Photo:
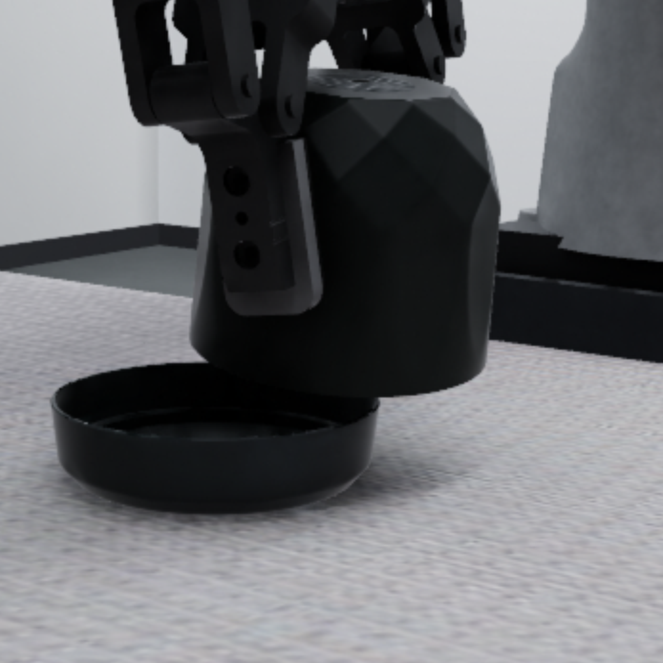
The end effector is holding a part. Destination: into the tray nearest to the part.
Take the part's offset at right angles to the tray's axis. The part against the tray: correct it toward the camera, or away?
toward the camera
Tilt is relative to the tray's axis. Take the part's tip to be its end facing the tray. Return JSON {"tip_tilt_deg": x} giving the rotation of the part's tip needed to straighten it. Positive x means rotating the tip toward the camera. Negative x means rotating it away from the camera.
{"tip_tilt_deg": 7}
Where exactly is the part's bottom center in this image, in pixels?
(337, 344)
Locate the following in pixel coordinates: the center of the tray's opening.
(215, 397)
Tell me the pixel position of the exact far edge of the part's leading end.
(334, 301)
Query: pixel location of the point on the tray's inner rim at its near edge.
(208, 439)
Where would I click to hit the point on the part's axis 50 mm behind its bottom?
(354, 147)
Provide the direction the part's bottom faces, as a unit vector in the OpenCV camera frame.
[-0.07, 0.94, 0.33]
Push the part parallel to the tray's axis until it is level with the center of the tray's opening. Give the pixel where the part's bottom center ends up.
(336, 392)
